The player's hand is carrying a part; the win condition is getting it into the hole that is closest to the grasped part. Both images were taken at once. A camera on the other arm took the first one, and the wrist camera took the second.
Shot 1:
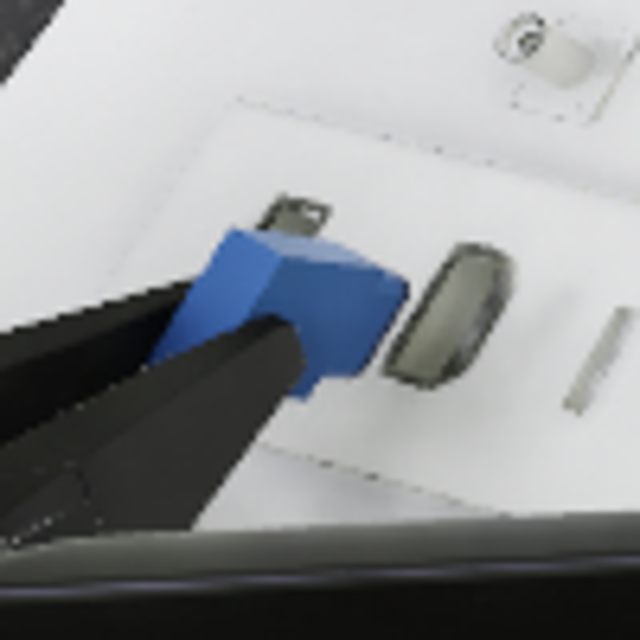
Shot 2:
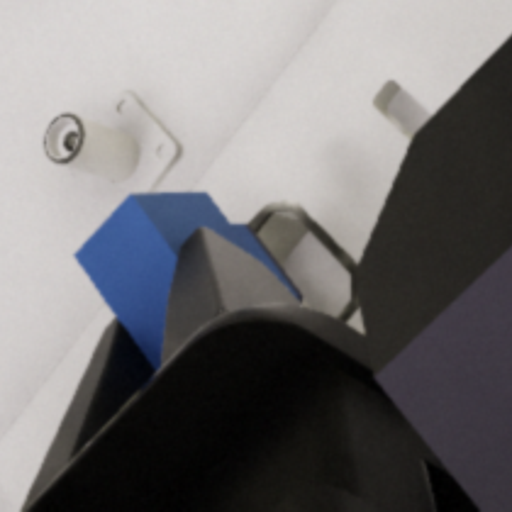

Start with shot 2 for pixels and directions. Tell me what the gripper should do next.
Swing the part's back end 11° toward the top of the picture and 7° to the far side, pivoting on its leading end. Twist it 10° counterclockwise, as seen from its back end. Move the part 2.3 mm toward the top of the picture and 5.1 mm to the far side. Then guide it straight in.
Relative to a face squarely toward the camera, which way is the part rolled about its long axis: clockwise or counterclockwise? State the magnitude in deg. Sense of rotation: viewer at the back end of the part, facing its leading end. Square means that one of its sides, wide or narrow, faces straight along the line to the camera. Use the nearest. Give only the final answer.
34° counterclockwise
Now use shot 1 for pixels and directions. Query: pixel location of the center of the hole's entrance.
(454, 316)
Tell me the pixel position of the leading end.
(370, 325)
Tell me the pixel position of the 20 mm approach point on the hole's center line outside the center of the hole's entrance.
(372, 283)
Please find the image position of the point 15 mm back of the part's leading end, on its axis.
(283, 316)
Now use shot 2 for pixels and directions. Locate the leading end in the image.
(256, 277)
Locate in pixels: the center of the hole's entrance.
(295, 271)
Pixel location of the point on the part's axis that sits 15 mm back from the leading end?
(196, 284)
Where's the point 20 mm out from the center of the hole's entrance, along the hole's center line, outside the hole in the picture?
(214, 248)
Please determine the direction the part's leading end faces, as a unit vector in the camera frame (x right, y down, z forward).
[0.60, 0.04, 0.80]
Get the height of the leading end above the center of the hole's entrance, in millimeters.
15.9
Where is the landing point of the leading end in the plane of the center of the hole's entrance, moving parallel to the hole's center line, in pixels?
(320, 295)
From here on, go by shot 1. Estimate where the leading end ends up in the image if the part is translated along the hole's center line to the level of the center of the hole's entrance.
(436, 350)
